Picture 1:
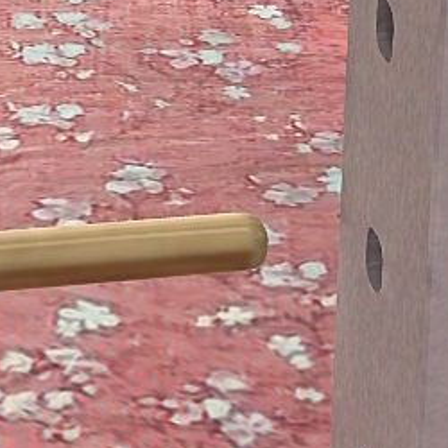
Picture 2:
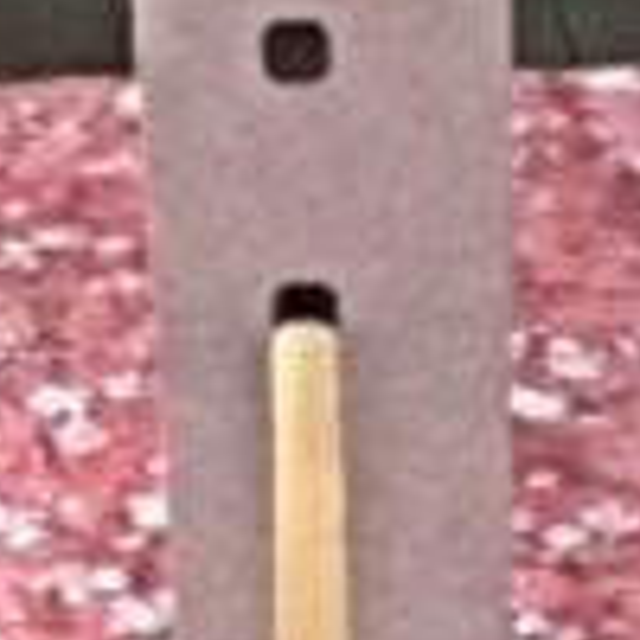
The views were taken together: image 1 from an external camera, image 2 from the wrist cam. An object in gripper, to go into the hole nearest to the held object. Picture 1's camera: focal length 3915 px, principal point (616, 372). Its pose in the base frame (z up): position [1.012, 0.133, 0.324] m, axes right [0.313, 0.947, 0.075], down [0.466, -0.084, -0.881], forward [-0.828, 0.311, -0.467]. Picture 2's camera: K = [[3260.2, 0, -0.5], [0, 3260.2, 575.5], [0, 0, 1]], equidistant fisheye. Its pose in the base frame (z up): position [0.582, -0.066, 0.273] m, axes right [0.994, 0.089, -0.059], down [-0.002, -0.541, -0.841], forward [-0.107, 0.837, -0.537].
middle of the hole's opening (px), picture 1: (374, 260)
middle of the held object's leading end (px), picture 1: (265, 239)
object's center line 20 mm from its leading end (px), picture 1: (111, 252)
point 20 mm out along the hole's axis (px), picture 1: (222, 272)
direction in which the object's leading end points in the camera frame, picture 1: [0.94, -0.09, 0.33]
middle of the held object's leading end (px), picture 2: (305, 339)
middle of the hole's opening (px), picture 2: (305, 311)
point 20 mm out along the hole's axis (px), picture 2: (304, 398)
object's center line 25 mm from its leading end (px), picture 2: (307, 456)
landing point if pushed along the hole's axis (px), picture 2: (306, 278)
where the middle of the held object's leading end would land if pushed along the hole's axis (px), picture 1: (376, 231)

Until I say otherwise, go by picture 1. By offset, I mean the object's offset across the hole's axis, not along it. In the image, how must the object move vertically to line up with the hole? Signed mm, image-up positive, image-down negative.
-3.7 mm
